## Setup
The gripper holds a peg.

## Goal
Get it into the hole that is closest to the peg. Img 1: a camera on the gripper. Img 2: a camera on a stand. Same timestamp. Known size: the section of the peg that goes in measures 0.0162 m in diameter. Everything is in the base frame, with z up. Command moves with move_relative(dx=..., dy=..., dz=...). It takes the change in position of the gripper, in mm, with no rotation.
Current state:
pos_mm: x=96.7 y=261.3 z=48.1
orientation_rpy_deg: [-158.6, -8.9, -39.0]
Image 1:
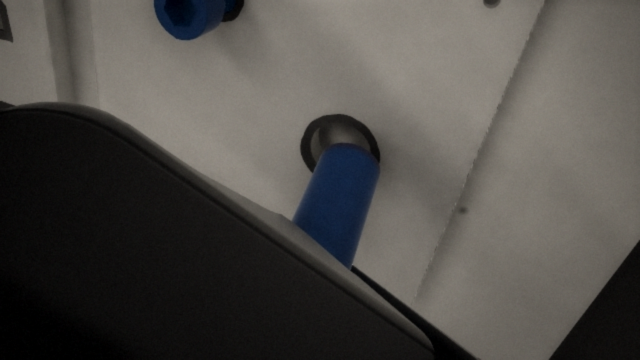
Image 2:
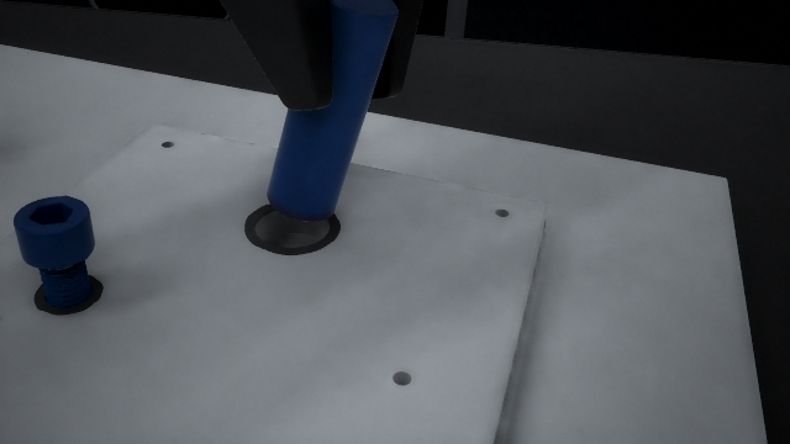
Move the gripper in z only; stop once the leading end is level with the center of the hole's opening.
move_relative(dx=0.0, dy=0.0, dz=-4.2)
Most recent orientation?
[-158.6, -8.9, -39.0]
